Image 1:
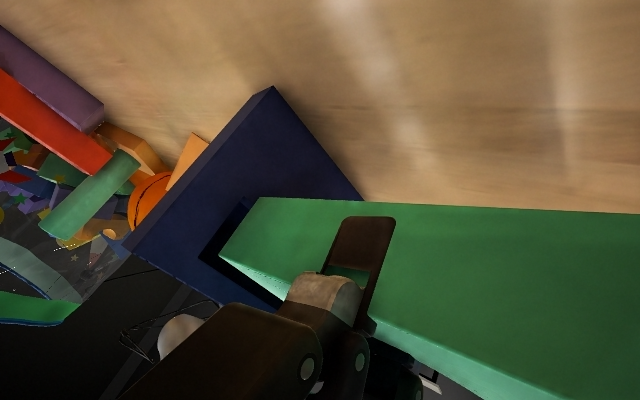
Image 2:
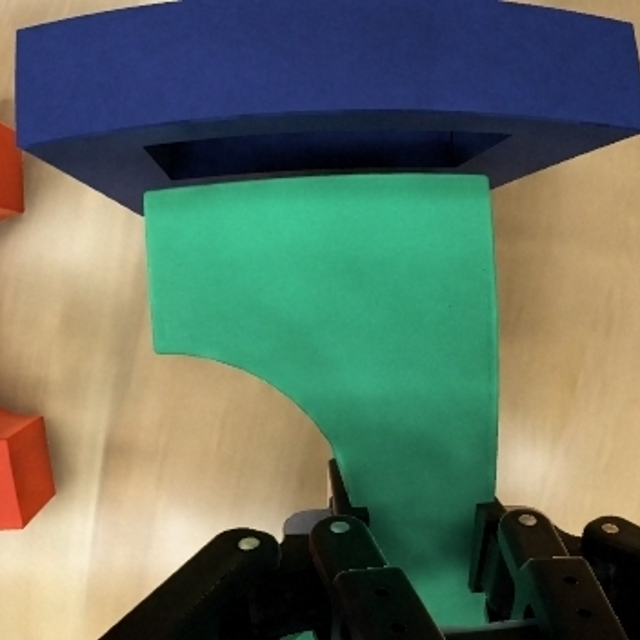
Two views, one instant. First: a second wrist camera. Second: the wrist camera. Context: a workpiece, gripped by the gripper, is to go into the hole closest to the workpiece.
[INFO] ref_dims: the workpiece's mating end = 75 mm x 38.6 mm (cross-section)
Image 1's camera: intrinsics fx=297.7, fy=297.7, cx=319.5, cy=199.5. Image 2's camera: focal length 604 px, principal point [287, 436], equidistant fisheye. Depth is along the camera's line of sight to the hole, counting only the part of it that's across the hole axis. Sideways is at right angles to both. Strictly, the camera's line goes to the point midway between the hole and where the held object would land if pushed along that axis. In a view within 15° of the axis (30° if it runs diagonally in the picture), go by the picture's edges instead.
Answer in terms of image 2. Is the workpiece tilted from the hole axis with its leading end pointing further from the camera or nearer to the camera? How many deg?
0 degrees
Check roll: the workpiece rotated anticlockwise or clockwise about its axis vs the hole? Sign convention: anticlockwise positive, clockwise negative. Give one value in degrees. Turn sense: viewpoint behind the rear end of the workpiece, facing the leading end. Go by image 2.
0
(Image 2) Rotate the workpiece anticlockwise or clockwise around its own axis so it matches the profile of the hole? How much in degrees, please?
0 degrees
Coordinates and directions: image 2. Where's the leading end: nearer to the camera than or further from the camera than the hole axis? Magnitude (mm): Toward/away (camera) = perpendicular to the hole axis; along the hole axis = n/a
4.0 mm further
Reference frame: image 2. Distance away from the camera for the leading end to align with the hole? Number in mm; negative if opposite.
-4.0
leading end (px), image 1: [283, 260]
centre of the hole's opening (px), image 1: [268, 261]
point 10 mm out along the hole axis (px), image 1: [278, 264]
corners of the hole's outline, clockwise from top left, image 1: [243, 195], [321, 264], [291, 319], [196, 257]
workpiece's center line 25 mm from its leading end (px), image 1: [309, 268]
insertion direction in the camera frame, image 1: [-0.67, -0.02, 0.74]
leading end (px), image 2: [312, 187]
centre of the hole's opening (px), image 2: [324, 152]
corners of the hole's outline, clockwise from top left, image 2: [141, 146], [514, 134], [456, 167], [171, 180]
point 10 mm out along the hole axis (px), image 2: [327, 193]
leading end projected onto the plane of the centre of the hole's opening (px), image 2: [310, 157]
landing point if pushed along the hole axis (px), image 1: [275, 258]
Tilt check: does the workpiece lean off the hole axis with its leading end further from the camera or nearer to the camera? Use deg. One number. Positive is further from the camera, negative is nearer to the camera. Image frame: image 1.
0
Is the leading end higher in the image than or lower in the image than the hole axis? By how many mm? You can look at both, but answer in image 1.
3.3 mm higher
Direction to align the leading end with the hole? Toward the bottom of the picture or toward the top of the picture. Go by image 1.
down
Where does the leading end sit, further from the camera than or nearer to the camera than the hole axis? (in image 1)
further
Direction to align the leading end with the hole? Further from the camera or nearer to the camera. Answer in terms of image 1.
nearer
